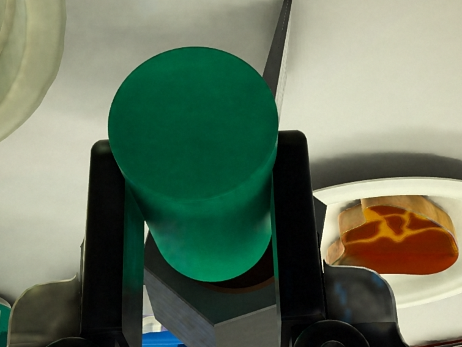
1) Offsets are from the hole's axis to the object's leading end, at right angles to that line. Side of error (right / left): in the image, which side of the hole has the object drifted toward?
Left
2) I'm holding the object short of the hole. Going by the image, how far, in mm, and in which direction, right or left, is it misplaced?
5.3 mm, left
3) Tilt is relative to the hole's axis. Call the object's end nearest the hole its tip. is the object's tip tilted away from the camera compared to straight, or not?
yes
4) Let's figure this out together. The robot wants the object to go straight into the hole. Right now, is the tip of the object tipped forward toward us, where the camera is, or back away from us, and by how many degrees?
Back away from us, 11 degrees.
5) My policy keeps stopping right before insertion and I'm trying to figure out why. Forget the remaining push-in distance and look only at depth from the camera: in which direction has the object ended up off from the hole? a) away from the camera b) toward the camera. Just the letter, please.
b
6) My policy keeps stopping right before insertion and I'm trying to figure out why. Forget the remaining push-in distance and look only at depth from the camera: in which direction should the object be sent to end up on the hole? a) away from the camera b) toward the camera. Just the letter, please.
a
